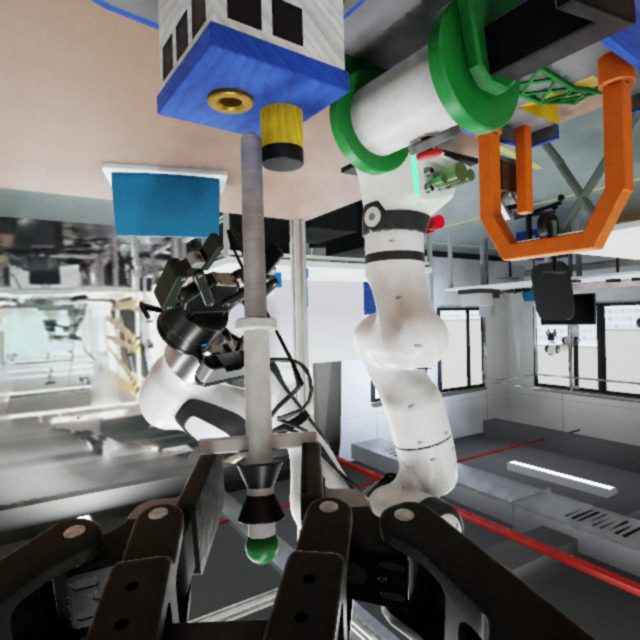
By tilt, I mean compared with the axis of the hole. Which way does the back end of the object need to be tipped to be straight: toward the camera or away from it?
The back end needs to be tipped away from the camera.
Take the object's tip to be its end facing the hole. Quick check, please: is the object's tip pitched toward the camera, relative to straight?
No
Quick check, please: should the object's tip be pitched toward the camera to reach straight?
Yes
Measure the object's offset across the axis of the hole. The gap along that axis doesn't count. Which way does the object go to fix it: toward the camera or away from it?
Toward the camera, 3 mm.
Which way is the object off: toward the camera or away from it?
Away from the camera, 3 mm.
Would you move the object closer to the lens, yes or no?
Yes
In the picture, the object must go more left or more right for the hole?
More left
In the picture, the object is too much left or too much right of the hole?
Too much right
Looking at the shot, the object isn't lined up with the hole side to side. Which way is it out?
Right
